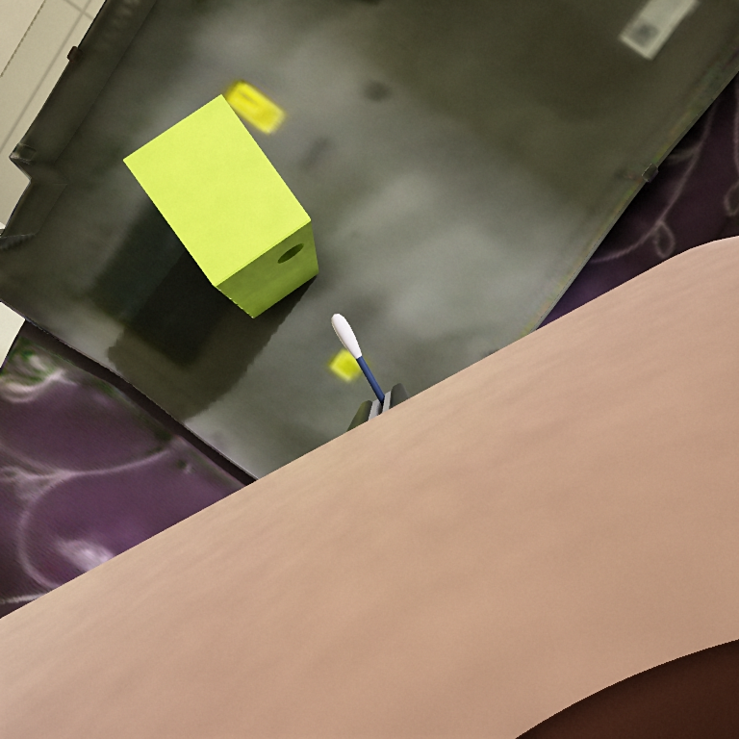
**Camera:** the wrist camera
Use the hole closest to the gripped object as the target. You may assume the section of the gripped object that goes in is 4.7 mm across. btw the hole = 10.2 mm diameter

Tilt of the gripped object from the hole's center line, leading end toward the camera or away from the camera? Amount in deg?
Toward, 6 deg

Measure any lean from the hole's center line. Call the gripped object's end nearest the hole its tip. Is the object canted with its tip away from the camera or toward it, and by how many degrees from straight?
Tip toward the camera, 6°

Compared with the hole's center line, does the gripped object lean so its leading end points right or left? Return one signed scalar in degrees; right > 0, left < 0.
6

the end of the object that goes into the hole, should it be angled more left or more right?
left
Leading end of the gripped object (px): [334, 314]
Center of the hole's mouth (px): [291, 253]
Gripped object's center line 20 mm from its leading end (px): [366, 371]
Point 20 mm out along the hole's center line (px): [328, 306]
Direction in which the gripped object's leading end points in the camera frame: [-0.49, -0.87, -0.11]

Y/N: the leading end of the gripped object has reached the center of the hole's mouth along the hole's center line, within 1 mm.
No
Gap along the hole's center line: 23 mm
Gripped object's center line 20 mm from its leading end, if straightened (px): [372, 367]
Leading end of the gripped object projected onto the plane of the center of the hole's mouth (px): [289, 252]
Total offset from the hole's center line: 2 mm
